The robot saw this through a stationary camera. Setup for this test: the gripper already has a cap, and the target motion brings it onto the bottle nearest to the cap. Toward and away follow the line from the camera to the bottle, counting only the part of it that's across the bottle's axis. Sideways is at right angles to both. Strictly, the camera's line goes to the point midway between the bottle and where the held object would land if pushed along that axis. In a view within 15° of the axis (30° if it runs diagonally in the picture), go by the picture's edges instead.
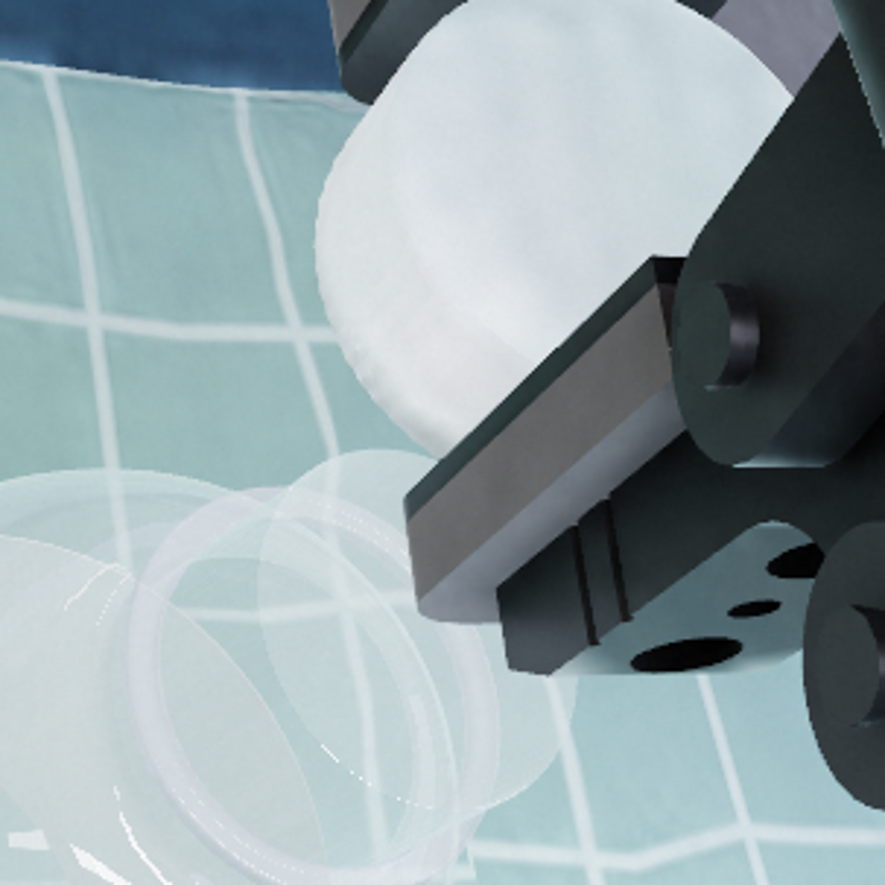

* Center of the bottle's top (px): (423, 624)
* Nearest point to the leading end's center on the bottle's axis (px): (623, 501)
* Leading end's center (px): (539, 285)
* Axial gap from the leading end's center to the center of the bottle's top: 22.4 mm
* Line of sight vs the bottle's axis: 40.5°
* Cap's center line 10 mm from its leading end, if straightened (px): (635, 214)
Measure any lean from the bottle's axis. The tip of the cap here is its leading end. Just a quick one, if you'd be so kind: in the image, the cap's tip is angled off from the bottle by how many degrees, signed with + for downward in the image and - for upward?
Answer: +6.7°
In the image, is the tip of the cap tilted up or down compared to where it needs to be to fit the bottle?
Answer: down
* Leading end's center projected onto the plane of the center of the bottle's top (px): (351, 424)
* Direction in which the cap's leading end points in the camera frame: [-0.36, 0.43, 0.83]
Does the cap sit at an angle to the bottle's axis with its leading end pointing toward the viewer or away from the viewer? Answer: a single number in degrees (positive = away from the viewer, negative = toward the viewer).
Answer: +11.3
